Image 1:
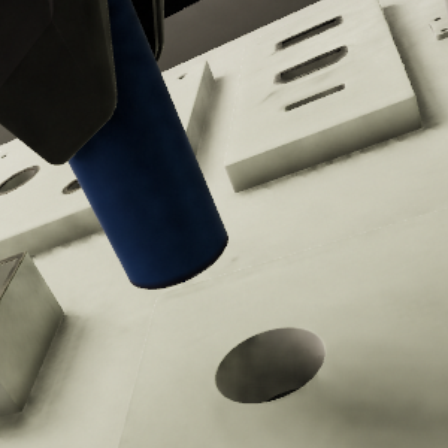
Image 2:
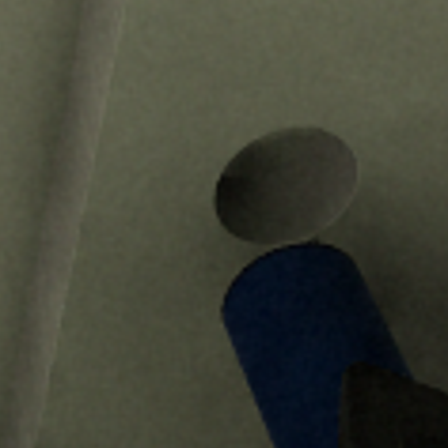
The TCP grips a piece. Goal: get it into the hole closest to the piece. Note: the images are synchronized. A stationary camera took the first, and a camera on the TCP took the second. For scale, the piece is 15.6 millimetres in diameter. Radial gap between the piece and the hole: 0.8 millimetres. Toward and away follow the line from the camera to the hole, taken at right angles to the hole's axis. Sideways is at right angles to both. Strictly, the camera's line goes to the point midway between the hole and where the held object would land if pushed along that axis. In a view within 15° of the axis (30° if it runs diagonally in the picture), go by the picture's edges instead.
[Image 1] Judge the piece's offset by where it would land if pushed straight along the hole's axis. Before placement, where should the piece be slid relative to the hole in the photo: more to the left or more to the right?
It should be slid more to the right.
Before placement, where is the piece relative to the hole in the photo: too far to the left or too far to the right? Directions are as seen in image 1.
It's too far to the left.
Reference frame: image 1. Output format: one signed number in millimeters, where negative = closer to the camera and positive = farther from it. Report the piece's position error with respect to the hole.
3.6
